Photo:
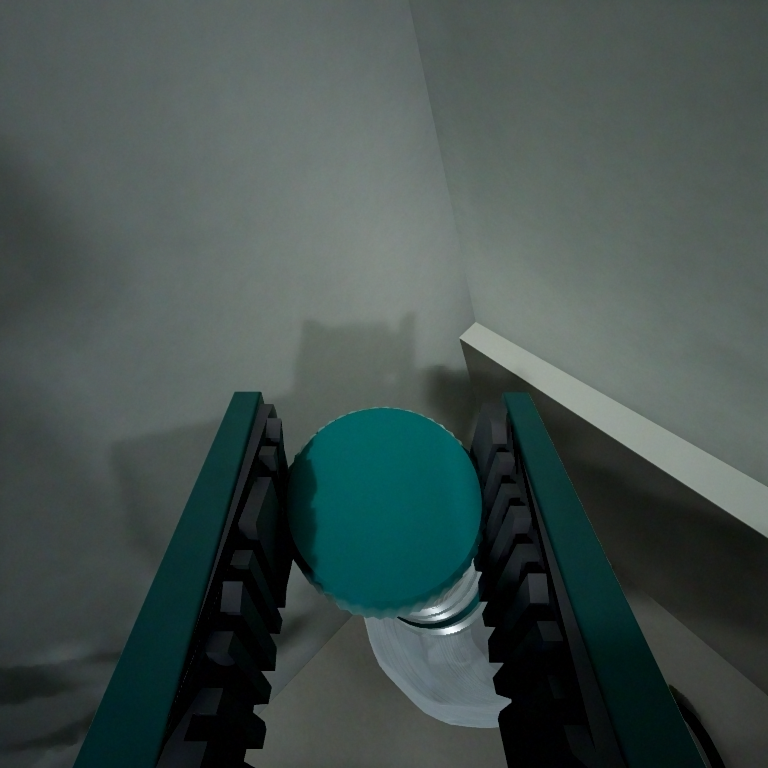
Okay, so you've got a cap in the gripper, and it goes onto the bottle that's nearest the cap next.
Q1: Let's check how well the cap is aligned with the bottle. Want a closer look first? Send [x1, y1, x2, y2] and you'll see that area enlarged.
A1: [220, 400, 530, 710]
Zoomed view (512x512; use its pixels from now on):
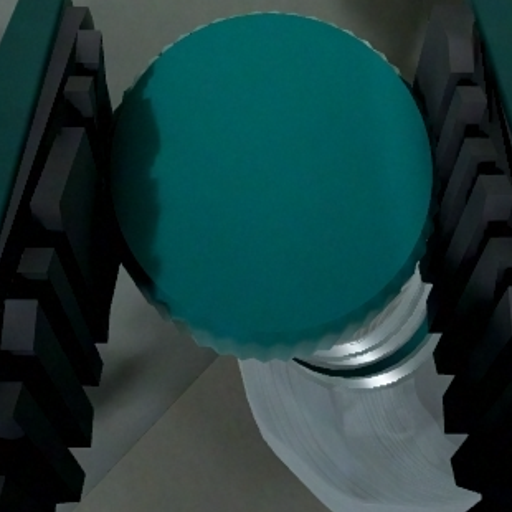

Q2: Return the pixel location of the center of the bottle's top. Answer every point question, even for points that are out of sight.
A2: (323,242)

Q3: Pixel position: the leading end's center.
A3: (268,190)

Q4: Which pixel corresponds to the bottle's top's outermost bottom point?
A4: (328,362)

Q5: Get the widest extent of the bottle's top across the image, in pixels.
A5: 220 px

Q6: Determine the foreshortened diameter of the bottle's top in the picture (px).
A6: 202 px

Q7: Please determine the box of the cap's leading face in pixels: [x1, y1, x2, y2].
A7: [116, 53, 420, 363]

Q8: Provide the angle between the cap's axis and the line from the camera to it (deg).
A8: 16°

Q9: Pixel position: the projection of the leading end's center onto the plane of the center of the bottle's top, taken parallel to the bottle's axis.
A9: (326,242)

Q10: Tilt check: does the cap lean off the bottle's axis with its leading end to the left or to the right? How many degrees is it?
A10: Left, 19°

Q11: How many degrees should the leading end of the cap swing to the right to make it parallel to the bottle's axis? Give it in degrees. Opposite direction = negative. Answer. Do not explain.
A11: +19

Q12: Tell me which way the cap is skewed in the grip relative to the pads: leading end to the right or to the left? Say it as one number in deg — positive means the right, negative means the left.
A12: 0

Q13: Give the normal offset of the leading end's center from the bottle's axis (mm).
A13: 0 mm
